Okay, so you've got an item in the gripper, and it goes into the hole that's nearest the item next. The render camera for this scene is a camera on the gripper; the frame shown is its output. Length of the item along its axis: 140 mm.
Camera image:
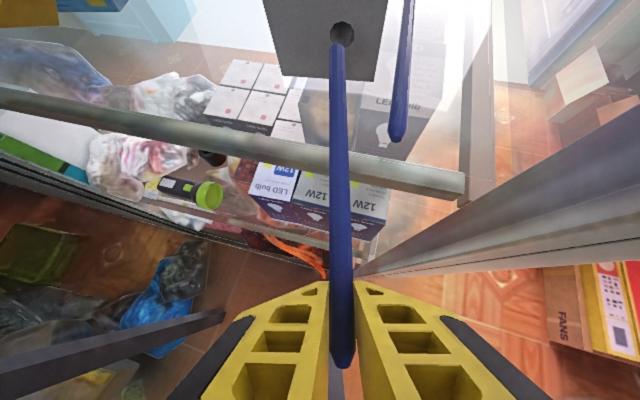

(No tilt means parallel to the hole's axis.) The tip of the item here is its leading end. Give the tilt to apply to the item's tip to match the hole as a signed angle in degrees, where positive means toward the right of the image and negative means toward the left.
+12°
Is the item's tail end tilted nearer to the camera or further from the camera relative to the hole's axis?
further
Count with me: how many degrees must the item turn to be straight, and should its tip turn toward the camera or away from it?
9 degrees, away from the camera.
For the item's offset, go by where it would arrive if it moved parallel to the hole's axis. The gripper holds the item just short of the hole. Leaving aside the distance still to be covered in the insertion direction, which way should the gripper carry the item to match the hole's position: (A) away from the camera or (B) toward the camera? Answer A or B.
A
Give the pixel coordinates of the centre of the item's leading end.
[336, 50]
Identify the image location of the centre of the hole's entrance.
[342, 35]
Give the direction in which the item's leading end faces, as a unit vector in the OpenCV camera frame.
[0.00, -0.99, 0.17]
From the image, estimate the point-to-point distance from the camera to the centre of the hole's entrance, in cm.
15.0 cm
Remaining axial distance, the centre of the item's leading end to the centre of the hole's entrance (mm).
20 mm
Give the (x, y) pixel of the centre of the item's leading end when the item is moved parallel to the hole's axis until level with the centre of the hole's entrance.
[342, 24]
